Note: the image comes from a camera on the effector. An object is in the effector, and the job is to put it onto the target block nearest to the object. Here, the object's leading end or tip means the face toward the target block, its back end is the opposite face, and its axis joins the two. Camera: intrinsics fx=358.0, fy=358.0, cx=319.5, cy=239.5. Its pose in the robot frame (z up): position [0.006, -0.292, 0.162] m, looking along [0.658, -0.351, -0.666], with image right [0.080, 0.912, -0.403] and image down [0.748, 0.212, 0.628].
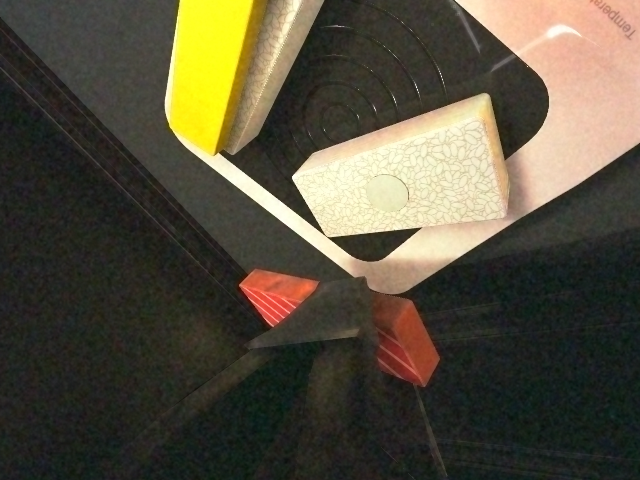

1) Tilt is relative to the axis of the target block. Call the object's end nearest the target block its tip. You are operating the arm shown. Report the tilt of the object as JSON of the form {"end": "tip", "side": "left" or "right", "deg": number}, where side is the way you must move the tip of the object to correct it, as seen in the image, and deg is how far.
{"end": "tip", "side": "left", "deg": 11}
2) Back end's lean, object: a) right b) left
b
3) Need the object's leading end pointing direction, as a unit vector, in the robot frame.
[-0.10, 0.23, -0.97]
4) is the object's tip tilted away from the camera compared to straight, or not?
no
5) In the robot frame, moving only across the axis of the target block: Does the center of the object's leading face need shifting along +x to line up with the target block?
no
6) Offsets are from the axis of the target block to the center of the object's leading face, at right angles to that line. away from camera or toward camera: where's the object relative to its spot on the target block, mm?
away from camera, 25 mm
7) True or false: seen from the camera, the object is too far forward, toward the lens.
False
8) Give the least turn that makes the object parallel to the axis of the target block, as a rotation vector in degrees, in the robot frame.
[-14, -6, 0]
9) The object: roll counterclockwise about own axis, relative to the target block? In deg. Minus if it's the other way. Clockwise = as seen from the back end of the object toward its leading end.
0
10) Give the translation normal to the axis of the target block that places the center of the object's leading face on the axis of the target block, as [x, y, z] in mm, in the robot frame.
[-23.9, 8.4, 0.0]
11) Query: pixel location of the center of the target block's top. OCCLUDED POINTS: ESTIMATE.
(387, 195)
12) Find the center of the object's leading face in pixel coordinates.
(331, 304)
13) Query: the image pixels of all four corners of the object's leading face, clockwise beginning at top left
(255, 267), (413, 298), (442, 359), (285, 308)
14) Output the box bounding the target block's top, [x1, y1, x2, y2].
[295, 125, 502, 237]
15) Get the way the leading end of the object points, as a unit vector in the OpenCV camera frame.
[0.59, -0.63, 0.49]
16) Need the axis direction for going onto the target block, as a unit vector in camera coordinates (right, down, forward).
[0.40, -0.63, 0.67]
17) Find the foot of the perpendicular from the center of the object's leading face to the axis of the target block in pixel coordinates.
(353, 262)
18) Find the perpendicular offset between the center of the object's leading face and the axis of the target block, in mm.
25
